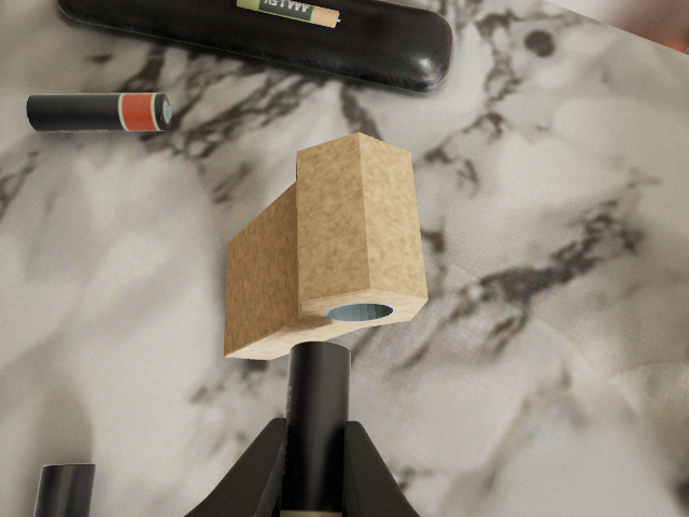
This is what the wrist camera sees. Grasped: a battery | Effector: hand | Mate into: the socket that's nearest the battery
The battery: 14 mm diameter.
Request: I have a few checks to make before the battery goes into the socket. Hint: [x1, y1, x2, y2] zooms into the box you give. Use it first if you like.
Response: [150, 227, 440, 517]
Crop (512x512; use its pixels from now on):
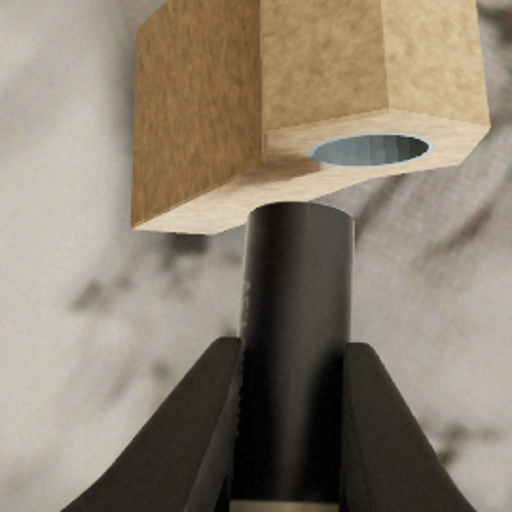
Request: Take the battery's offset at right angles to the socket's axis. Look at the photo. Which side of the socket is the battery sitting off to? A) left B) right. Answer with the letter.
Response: A
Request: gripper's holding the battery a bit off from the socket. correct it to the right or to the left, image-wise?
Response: to the right
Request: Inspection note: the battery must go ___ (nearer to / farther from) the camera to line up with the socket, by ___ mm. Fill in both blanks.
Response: Nearer to, 1.6 mm
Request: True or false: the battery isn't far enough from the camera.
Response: False
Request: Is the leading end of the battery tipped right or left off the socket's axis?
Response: Right
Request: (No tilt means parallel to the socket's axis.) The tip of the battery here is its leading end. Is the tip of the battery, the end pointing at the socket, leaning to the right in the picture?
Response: Yes
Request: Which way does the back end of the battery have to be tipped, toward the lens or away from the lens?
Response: Away from the lens
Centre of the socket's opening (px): (371, 151)
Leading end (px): (300, 216)
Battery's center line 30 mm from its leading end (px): (287, 469)
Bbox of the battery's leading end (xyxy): [247, 199, 354, 232]
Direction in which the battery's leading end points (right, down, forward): [0.03, -0.89, 0.46]
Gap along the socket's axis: 7.8 mm
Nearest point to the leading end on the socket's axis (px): (374, 209)
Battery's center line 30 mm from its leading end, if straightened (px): (310, 469)
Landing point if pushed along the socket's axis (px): (298, 158)
